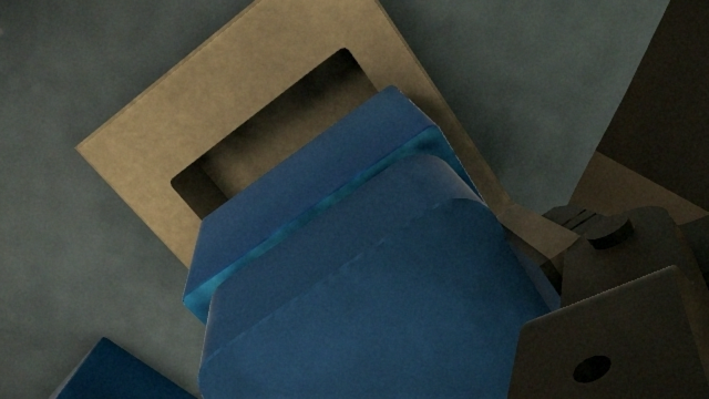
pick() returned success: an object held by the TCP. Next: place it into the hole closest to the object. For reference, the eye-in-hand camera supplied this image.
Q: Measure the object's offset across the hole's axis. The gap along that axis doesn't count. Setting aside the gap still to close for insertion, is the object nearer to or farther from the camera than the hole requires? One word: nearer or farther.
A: farther

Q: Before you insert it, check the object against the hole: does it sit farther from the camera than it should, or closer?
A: Farther

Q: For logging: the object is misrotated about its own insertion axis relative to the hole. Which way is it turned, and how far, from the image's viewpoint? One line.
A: clockwise 2 degrees

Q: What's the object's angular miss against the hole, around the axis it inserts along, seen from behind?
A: 2 degrees clockwise

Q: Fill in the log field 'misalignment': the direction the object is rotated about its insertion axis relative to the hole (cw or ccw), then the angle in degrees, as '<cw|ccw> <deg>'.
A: cw 2

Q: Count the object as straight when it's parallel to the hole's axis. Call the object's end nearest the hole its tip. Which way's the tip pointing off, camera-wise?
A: Toward the camera.

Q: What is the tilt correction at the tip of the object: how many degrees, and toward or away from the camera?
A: 4° away from the camera

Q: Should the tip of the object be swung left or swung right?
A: It should be swung right.

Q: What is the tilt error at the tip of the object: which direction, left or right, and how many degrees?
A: Left, 8°

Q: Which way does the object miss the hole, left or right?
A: right

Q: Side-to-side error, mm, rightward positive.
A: 11.2 mm
